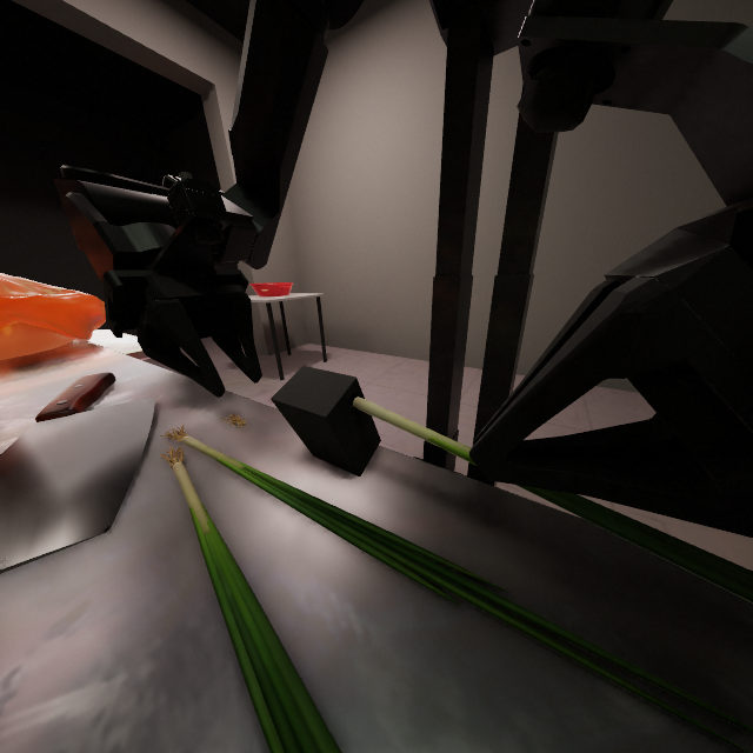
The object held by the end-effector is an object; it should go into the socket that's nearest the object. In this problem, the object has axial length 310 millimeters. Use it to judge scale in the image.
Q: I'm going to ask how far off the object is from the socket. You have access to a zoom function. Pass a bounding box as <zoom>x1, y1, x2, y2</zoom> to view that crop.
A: <zoom>300, 350, 420, 470</zoom>
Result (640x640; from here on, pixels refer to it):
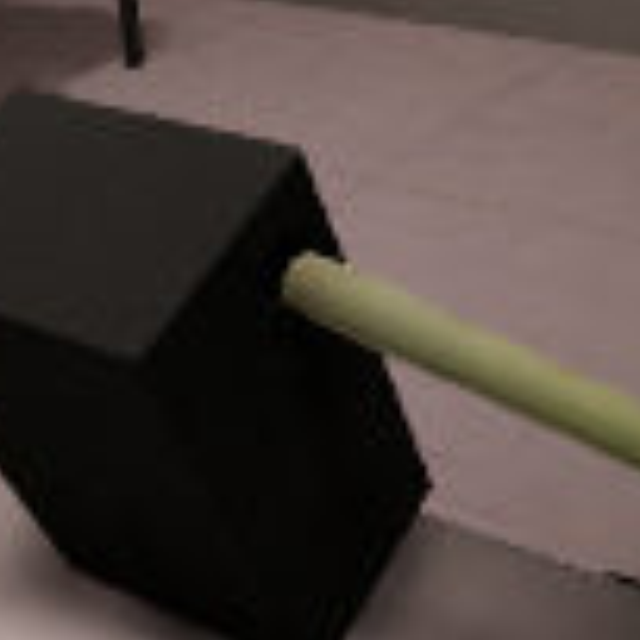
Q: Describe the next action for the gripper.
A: Tilt the object's rear end 9 degrees up in the image and 6 degrees towards the camera, pivoting on its leading end. Then slide it straight in.
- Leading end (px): (288, 272)
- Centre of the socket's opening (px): (286, 272)
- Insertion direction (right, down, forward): [-0.85, -0.17, 0.50]
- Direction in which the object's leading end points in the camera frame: [-0.84, -0.34, 0.42]
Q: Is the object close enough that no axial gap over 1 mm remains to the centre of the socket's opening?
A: Yes
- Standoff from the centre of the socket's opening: 0.2 mm
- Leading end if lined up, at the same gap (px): (287, 273)
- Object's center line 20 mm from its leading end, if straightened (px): (452, 317)
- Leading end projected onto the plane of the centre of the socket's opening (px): (286, 272)
